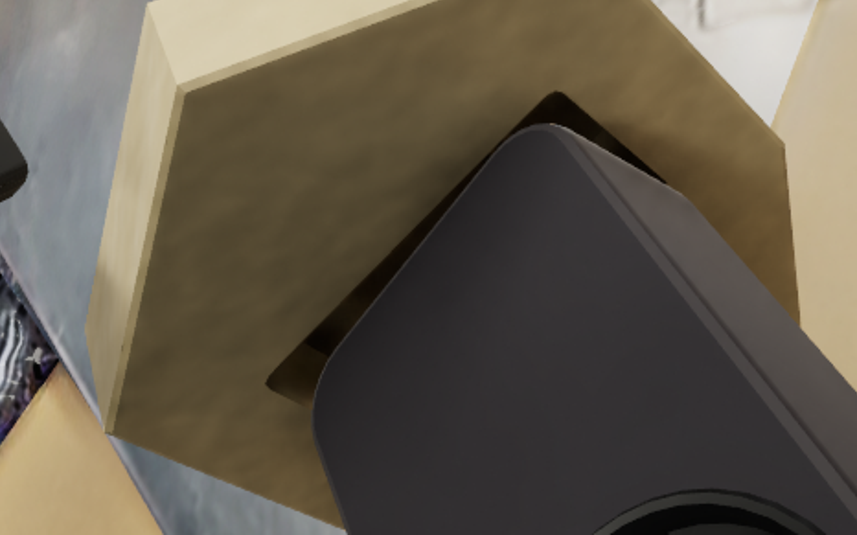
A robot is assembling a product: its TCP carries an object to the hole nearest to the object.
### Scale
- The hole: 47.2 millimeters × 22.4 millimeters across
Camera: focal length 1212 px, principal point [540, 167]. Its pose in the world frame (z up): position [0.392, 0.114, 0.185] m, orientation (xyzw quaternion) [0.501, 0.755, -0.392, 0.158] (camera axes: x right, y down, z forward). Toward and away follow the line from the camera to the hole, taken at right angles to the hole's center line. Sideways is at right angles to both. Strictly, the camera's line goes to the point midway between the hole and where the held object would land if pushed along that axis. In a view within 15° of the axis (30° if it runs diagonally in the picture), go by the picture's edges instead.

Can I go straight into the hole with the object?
Not yet. Twist the object 8 deg clockwise, as seen from its rear end. Shift the object 0.9 mm left. Then slide it straight in.

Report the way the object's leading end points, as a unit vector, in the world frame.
[-0.41, -0.91, -0.02]

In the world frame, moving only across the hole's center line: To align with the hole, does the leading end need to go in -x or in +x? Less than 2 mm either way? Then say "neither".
neither

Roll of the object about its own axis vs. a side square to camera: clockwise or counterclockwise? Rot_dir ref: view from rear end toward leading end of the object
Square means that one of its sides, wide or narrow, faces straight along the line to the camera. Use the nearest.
Counterclockwise
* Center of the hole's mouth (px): [469, 281]
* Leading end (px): [475, 276]
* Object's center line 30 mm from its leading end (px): [581, 464]
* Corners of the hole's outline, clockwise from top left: [556, 84], [667, 183], [392, 451], [257, 386]
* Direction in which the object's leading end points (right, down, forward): [-0.38, -0.53, 0.76]

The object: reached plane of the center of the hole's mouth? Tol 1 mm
Yes
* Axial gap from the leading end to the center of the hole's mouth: 0.4 mm
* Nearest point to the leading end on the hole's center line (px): [470, 283]
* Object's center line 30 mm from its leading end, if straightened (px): [587, 463]
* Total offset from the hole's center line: 1.0 mm
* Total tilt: 1 deg
